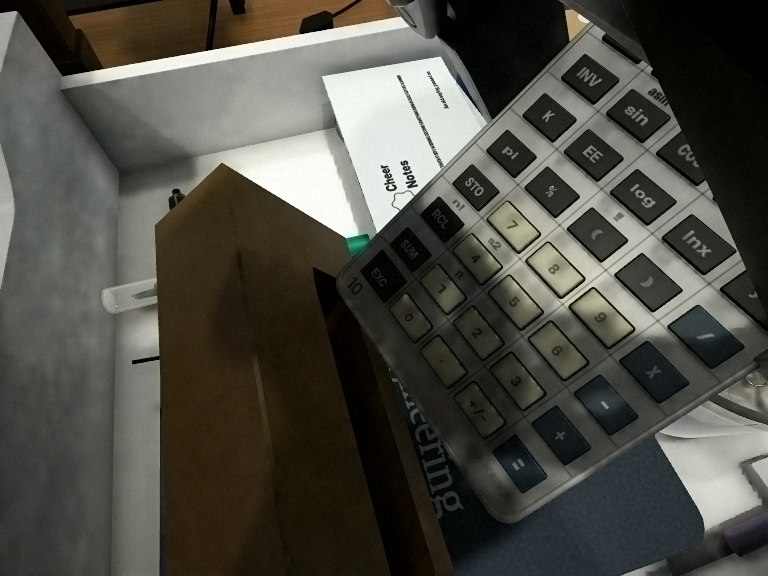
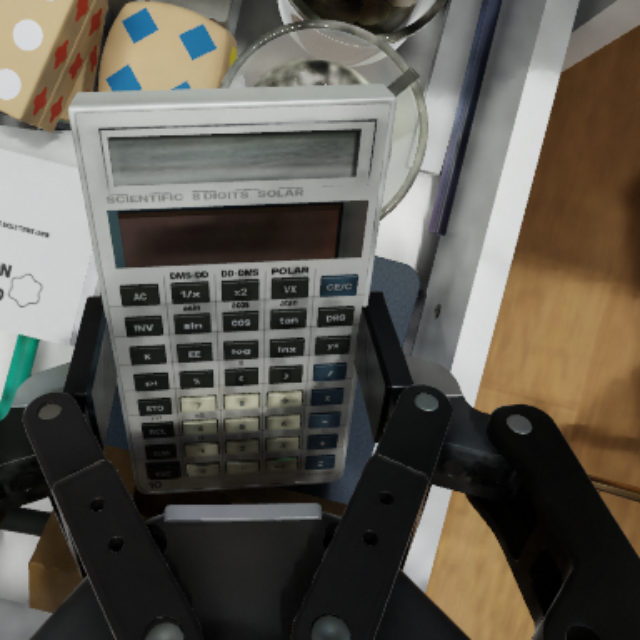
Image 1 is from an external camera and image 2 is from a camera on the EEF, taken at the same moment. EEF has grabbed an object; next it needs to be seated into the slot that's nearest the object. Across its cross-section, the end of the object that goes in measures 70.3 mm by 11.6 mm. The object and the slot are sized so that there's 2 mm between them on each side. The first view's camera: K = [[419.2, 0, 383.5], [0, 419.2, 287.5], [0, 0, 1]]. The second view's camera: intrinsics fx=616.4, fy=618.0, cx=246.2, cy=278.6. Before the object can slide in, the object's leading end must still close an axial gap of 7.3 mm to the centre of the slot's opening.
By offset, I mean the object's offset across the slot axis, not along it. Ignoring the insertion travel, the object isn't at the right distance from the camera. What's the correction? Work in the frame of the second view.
Bring it closer to the camera.

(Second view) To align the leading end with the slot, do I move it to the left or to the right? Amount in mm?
right, 3 mm

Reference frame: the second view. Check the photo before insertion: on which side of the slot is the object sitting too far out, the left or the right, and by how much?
The left, 3 mm

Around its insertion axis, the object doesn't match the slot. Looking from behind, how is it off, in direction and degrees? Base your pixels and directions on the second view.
Counter-clockwise by 12°

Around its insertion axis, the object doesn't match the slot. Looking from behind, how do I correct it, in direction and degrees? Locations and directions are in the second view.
Clockwise by 12°

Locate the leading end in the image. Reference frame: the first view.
(412, 387)

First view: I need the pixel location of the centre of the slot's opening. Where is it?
(366, 403)

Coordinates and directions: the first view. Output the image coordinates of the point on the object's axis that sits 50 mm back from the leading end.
(579, 250)

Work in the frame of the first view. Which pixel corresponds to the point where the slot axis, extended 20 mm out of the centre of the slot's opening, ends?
(438, 366)

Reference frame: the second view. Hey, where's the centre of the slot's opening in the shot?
(236, 517)

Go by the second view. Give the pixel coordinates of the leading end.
(240, 475)

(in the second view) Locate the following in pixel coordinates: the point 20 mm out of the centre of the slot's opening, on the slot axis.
(247, 482)

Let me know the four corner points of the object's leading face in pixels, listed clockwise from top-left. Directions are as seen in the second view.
(143, 469), (333, 457), (339, 482), (141, 496)

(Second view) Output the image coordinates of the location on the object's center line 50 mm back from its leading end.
(238, 373)

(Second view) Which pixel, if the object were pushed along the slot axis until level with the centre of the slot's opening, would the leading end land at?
(236, 488)

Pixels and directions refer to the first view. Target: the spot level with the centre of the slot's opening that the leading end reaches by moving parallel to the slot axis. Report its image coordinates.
(389, 399)
